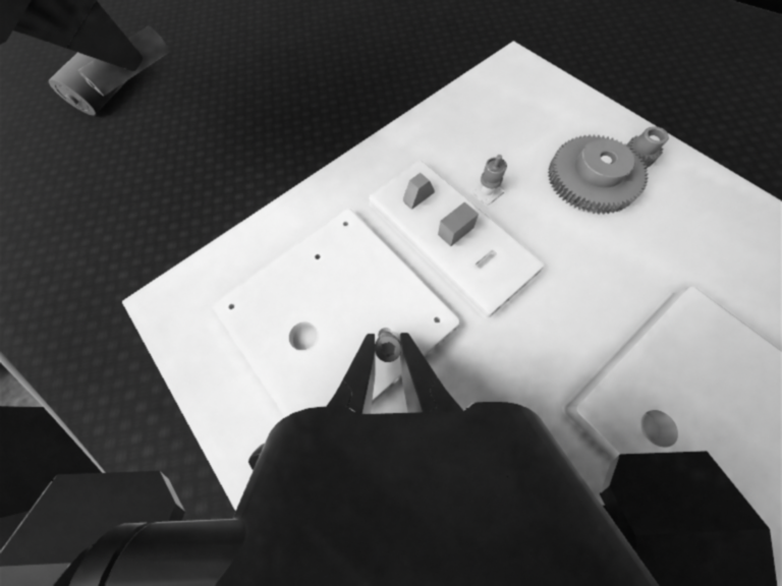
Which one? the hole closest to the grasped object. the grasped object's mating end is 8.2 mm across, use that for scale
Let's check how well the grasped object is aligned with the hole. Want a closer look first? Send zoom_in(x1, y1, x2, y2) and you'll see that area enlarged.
zoom_in(340, 260, 450, 370)
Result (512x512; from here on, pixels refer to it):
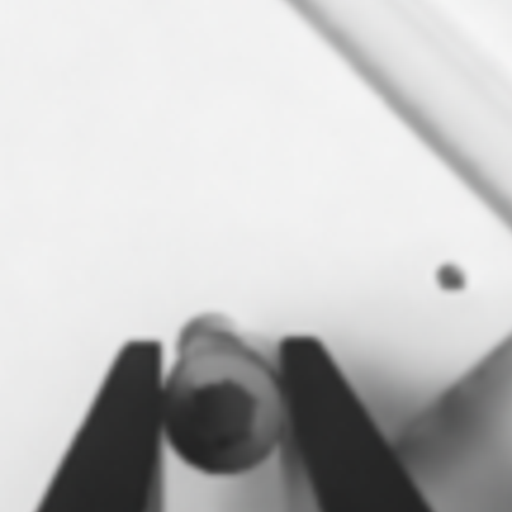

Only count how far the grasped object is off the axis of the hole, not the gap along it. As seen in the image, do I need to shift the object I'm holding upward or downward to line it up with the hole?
upward

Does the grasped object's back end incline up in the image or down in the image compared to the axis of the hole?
Down

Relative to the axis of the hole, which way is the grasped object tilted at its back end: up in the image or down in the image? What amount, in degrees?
Down, 24°
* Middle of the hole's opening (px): [212, 346]
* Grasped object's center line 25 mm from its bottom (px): [222, 408]
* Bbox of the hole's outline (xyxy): [177, 312, 247, 381]
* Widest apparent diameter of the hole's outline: 71 px
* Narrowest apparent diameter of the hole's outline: 68 px
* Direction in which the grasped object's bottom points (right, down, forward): [-0.04, -0.05, 1.00]

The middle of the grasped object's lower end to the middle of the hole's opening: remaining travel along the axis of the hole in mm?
Can't tell exactly from nearly end-on: roughly 0 to 10 mm. A side view would help.
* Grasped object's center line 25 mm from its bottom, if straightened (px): [201, 310]
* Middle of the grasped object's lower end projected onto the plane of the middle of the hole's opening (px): [217, 369]
